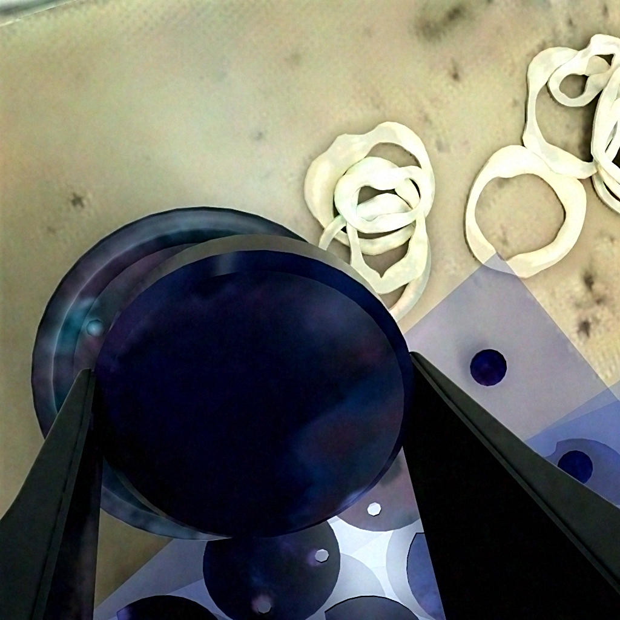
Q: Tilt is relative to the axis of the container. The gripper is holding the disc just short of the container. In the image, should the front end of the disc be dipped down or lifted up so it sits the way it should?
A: down
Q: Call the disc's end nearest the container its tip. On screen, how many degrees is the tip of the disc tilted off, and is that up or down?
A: 16°, up
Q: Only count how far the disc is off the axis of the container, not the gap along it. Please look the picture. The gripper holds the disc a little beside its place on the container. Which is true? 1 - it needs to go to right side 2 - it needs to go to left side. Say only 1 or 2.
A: 2
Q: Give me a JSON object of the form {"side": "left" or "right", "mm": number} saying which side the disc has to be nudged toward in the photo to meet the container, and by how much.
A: {"side": "left", "mm": 9.8}
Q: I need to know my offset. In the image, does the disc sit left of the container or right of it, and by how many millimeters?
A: Right of it, 9.8 mm
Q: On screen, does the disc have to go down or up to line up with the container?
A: Down
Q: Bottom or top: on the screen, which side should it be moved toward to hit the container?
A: bottom
